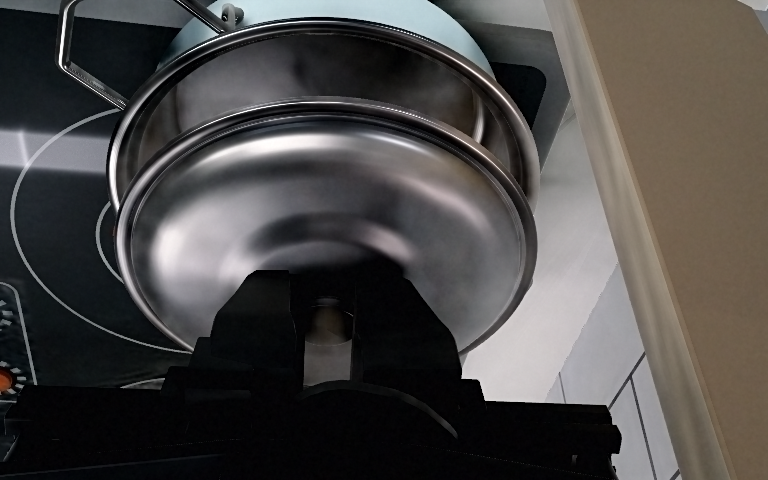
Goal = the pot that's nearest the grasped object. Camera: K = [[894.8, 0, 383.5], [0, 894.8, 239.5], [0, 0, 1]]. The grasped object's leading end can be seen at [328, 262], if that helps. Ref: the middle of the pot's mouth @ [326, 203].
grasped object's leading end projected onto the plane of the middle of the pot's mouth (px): [329, 200]

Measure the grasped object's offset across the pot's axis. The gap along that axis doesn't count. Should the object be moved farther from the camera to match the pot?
Yes

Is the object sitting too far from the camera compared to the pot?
No
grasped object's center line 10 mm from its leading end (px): [327, 297]

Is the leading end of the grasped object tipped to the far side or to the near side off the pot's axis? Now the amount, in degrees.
far side, 1.2°

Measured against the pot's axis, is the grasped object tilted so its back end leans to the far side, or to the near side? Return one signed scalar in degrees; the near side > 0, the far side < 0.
1.2
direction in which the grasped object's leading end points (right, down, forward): [-0.02, -0.72, 0.70]
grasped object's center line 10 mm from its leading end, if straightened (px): [327, 298]
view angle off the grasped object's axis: 47.4°
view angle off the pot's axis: 44.8°

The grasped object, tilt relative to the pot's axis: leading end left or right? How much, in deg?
right, 0.8°
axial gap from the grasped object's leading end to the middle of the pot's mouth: 19.2 mm
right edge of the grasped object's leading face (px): [533, 267]
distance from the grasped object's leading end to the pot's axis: 1.1 mm
